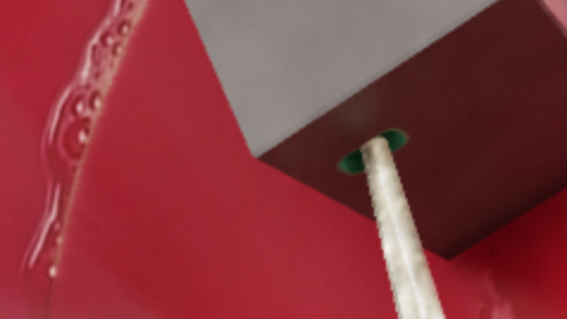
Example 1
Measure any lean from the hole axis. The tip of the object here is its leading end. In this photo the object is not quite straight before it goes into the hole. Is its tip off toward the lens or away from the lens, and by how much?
Away from the lens, 9°

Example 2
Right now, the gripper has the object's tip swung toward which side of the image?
Right

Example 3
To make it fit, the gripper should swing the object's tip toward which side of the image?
Left

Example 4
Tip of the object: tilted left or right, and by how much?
Right by 8°

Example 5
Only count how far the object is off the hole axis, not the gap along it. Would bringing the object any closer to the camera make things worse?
Yes

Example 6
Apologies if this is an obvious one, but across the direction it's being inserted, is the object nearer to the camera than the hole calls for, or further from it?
nearer

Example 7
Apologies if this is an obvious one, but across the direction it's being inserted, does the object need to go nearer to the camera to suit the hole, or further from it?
further
